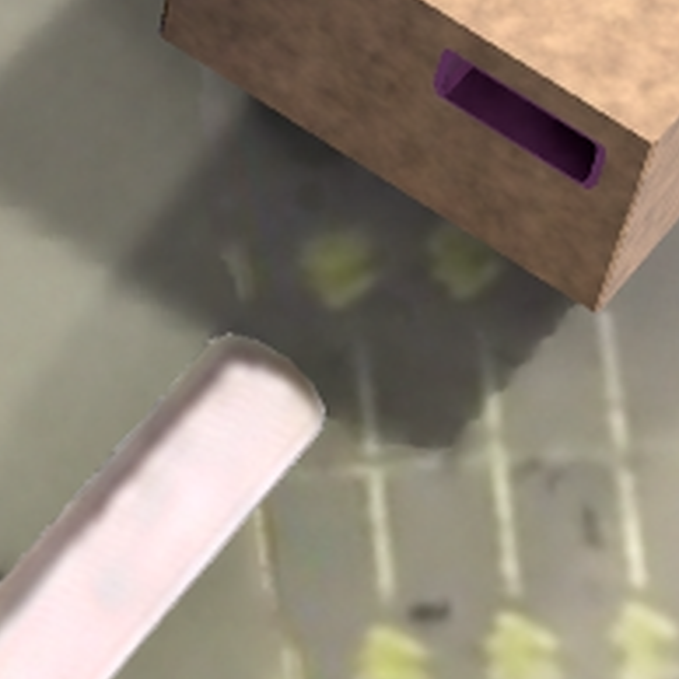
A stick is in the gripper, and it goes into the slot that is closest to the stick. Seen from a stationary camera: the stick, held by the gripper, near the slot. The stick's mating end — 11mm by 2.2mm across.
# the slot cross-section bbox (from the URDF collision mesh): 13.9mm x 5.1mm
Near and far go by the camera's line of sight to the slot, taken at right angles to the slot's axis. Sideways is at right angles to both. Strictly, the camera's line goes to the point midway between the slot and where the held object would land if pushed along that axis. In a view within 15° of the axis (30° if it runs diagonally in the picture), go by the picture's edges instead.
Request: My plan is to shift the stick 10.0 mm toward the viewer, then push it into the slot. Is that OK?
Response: No. Tilt the stick's back end 2.4° toward the viewer, pivoting on its leading end. Roll it 10.3° anticlockwise, as seen from its back end. Then make that move, and guide it straight in.
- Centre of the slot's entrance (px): (518, 119)
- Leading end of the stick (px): (285, 362)
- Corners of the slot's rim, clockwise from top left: (451, 53), (599, 145), (585, 185), (439, 93)
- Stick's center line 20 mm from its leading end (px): (138, 534)
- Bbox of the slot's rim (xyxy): [439, 53, 599, 185]
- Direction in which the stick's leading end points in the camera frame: [0.55, -0.63, 0.55]
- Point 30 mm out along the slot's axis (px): (307, 354)
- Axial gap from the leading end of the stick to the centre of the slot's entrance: 25.1 mm
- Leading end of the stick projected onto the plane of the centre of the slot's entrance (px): (459, 169)
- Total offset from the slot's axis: 10.0 mm
